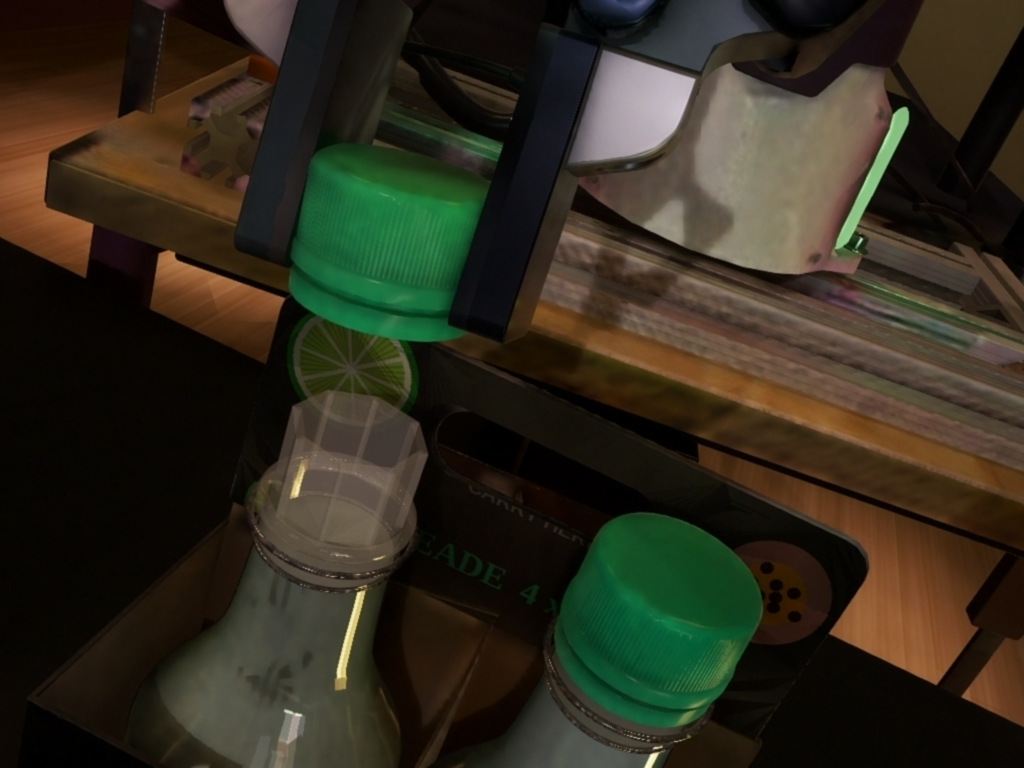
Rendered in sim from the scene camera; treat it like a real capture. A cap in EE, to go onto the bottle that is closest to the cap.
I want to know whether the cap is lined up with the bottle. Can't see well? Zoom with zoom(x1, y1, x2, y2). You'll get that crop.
zoom(50, 60, 620, 630)
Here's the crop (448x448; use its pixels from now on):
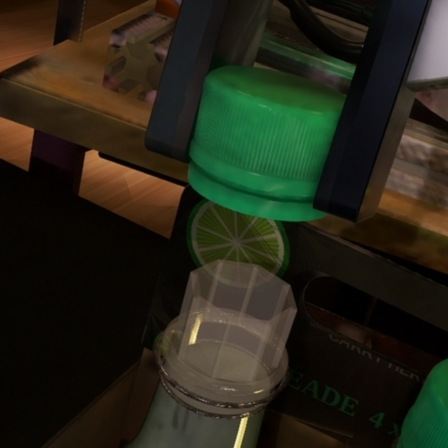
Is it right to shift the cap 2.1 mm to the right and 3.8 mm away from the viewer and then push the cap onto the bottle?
No. Tilt the cap's top 4 degrees to the right and 6 degrees toward the viewer, pivoting on its bottom. Then make that move, and push it straight on.
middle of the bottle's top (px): (244, 290)
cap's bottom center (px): (261, 190)
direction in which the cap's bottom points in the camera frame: [-0.25, 0.89, 0.38]
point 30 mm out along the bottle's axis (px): (286, 148)
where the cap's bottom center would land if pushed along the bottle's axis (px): (229, 298)
